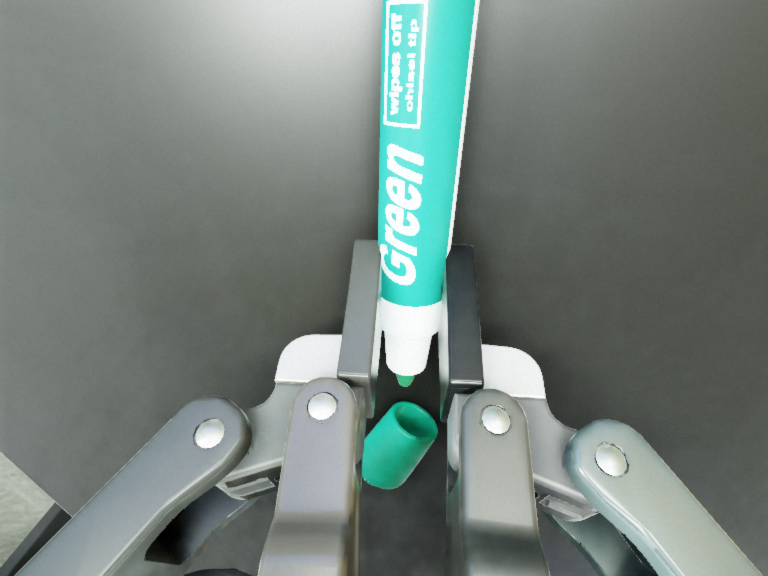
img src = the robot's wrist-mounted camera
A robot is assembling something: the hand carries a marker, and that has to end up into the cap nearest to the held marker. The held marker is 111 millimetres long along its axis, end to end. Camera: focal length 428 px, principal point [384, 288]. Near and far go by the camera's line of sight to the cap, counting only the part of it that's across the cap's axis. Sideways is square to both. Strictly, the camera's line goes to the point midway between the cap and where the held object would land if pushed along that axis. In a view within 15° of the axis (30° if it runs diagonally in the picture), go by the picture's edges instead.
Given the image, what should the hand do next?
Swing the marker's back end 21.1° right and 10.5° away from the camera, pivoting on its leading end. Move the marker 8 mm right and 6 mm away from the camera. Then slide it straight in.
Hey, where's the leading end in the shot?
[404, 383]
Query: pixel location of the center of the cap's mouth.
[414, 420]
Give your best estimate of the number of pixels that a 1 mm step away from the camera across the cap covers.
2.0
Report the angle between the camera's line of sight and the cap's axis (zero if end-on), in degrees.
53.0°
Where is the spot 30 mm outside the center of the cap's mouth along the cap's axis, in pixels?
[463, 348]
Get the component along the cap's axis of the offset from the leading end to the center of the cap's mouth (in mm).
13 mm
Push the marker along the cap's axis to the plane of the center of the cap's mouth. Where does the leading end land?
[385, 414]
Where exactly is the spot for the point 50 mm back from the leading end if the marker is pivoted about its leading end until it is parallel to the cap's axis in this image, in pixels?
[497, 235]
